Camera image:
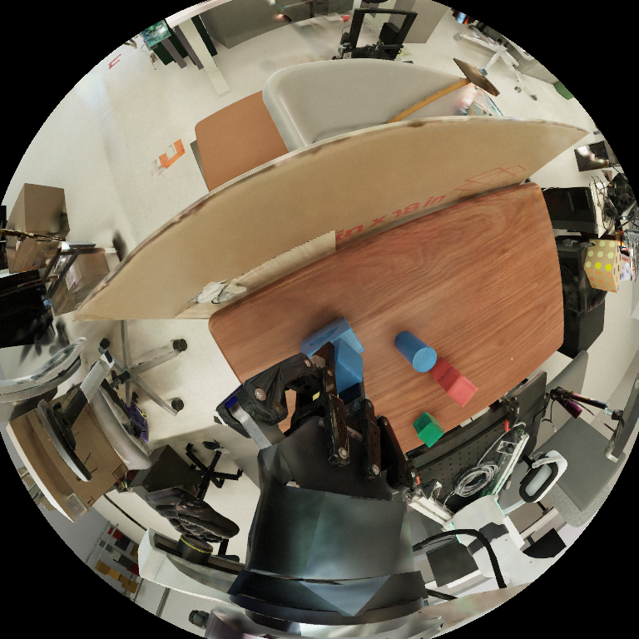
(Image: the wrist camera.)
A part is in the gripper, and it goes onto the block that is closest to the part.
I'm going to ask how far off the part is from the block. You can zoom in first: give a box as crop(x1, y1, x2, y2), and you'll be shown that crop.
crop(260, 280, 410, 430)
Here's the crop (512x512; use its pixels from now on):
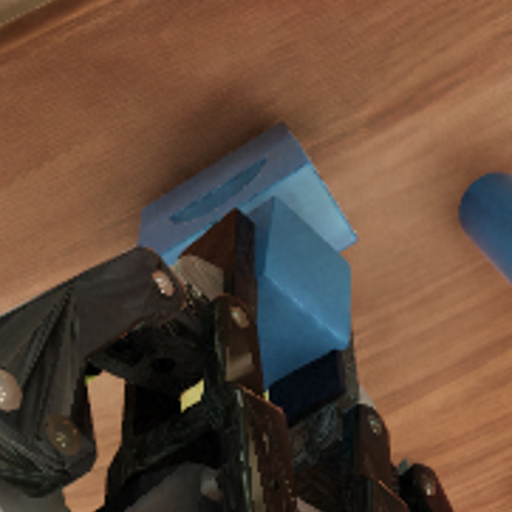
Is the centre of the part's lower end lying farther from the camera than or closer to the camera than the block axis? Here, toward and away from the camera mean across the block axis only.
closer
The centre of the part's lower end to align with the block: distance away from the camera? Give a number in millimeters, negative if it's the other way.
+9.2
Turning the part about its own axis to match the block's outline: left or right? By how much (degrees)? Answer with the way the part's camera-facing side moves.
12.1° right
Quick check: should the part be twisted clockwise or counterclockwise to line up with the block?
clockwise
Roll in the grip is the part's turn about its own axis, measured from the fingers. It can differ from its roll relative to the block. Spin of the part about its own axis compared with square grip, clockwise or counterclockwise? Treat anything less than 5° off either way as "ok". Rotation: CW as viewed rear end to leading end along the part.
ok
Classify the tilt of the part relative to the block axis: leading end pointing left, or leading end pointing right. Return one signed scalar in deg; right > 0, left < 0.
+14.7
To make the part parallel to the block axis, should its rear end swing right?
yes
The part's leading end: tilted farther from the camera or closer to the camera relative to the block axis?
closer
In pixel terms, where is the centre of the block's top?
[247, 257]
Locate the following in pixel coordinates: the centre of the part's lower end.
[271, 258]
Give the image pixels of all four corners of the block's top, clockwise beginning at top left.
[132, 271], [310, 160], [360, 241], [188, 345]
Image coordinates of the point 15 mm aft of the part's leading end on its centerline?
[266, 299]
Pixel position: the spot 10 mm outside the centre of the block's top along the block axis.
[250, 271]
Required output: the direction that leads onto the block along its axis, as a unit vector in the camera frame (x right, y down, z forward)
[-0.03, -0.24, 0.97]
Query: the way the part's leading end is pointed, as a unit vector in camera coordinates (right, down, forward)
[0.16, -0.52, 0.84]
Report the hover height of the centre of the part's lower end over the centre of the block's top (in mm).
25.7
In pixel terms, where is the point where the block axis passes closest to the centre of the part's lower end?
[255, 296]
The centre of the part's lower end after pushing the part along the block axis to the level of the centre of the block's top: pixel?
[261, 223]
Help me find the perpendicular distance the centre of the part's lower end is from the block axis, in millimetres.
11.2
